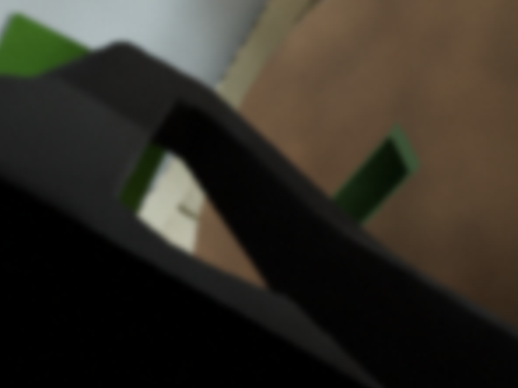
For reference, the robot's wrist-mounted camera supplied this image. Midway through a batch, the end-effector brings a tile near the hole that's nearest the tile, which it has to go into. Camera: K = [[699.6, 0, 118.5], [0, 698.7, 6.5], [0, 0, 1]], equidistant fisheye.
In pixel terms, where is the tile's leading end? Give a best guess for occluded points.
(143, 186)
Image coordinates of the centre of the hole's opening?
(338, 218)
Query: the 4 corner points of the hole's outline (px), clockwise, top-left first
(390, 135), (409, 172), (287, 293), (276, 256)
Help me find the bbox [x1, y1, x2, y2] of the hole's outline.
[276, 135, 409, 293]
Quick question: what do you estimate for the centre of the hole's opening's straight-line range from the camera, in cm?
10.7 cm
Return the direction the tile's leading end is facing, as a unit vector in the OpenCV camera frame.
[0.84, 0.45, 0.30]
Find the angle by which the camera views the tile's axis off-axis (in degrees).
64
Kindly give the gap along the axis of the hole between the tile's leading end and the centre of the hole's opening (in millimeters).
32.0
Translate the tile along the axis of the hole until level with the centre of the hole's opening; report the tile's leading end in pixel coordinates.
(331, 235)
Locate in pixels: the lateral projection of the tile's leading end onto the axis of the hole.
(150, 166)
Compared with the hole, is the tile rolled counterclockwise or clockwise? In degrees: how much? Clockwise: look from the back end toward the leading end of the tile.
31 deg counterclockwise
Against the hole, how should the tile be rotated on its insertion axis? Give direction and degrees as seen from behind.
Clockwise 31°
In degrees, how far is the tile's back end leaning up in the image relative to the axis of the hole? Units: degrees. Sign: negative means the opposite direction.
7
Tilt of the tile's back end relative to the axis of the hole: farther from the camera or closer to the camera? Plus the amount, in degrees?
1 deg closer
